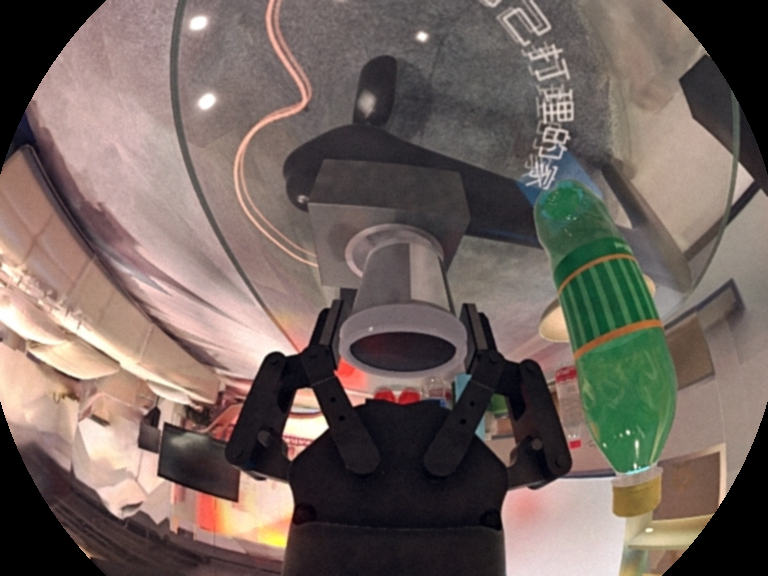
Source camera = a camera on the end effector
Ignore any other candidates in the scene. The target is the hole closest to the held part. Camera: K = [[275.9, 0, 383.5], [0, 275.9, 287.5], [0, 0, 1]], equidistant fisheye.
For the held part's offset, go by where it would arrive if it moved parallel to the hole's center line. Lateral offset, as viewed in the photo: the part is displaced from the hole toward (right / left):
Right
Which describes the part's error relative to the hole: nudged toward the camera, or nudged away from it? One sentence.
It's nudged toward the camera.
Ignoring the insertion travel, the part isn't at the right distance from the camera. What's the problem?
It's too close to the camera.
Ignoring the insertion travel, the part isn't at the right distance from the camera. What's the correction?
Move it farther from the camera.
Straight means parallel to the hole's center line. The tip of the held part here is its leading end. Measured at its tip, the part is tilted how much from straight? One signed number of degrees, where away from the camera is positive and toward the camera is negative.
+6°
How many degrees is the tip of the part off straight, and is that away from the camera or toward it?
6°, away from the camera
